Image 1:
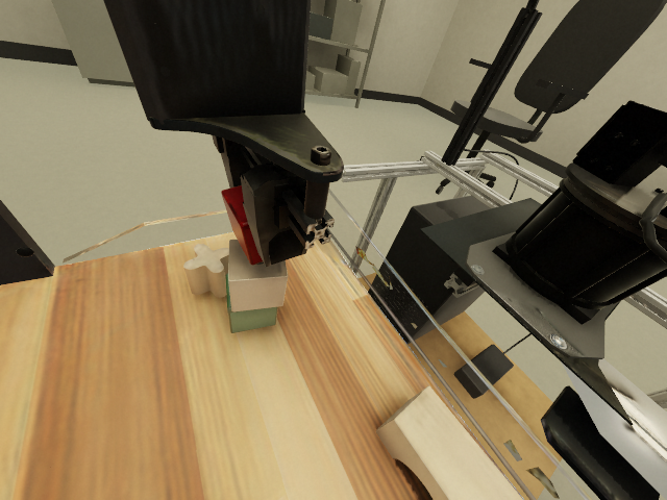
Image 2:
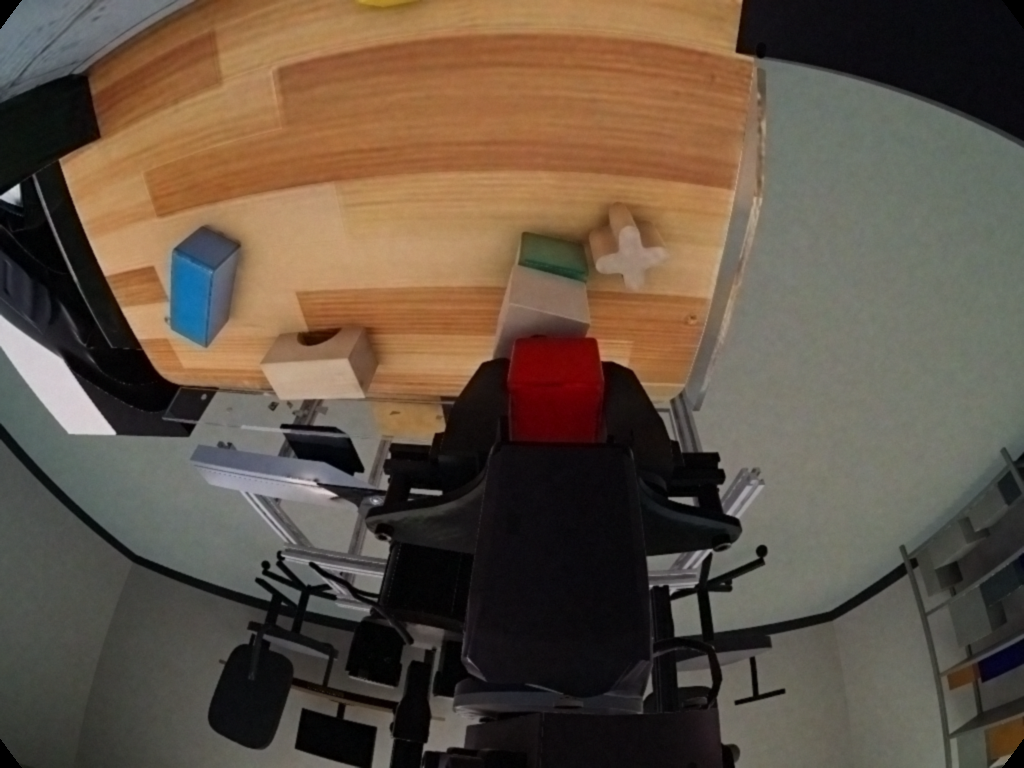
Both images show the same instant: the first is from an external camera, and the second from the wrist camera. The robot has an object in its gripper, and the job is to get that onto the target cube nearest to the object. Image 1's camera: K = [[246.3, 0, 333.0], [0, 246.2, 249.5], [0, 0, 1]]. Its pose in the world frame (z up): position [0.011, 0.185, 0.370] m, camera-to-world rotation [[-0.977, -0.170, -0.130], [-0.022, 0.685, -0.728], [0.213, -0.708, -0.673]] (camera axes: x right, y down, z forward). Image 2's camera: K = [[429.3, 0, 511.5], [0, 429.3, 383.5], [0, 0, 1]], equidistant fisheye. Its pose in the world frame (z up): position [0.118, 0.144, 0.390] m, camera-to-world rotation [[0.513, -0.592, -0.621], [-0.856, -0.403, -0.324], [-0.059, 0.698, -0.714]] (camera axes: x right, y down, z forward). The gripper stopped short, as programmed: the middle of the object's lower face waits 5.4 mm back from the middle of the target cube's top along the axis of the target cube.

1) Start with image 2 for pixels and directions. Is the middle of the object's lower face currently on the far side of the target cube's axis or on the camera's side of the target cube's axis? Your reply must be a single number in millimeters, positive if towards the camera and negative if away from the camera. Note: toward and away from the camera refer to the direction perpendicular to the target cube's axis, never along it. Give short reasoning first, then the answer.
Image 2: leading end at x=555, y=371, target cube at x=539, y=345
Image 1: leading end at x=268, y=239, target cube at x=257, y=256
Let g be the gap along the axis, d the offset away from image 2's camera, and s the offset to the right in image 2
s ≈ 6.0 mm
In image 2 it looks 9.8 mm out along the axis: 0.63 g + 0.78 d - 0.02 s = 9.8
In image 1 it looks 5.7 mm across the axis (right is positive): 0.93 d - 0.36 s = 5.7
Solving: g = 5.3 mm, d = 8.5 mm
=> -8.5
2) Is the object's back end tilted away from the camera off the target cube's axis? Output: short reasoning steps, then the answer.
Leading end at x=555, y=371
20 mm back along its center line: x=555, y=404
If it were straight, that would be at x=556, y=411
The difference has a component of 6.4 px towards the camera
At about 2.01 px/mm, that's 6.4 / 2.01 = 3.2 mm
Its back end leans asin(3.2 / 20) = 9° that way, so its leading end points away from the camera
=> No
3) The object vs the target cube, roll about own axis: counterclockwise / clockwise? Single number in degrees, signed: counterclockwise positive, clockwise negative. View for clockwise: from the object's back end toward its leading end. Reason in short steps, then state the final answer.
Across its leading end, its midline runs from x=516, y=371 to x=594, y=371
Matched to the target cube, that would run from x=518, y=361 to x=592, y=381
So it's rolled about 17° counterclockwise
=> +17
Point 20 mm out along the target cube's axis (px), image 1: x=257, y=228
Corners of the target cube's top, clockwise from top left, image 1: x=228, y=238, x=281, y=237, x=288, y=276, x=227, y=281
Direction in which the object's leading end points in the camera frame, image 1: [-0.09, 0.65, 0.75]
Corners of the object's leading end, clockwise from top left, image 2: x=514, y=336, x=596, y=336, x=592, y=404, x=518, y=403
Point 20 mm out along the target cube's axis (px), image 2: x=538, y=382
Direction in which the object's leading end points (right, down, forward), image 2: [0.08, -0.57, 0.81]
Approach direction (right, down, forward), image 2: [0.06, -0.70, 0.71]
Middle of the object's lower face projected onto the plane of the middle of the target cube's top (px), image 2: x=555, y=362
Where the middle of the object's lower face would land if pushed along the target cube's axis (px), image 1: x=267, y=246
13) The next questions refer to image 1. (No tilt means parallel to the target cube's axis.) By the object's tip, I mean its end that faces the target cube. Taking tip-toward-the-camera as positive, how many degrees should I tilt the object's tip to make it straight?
4 degrees
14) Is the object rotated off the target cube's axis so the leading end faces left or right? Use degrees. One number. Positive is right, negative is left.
+8
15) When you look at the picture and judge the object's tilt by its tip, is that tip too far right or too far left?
The tip is too far right.
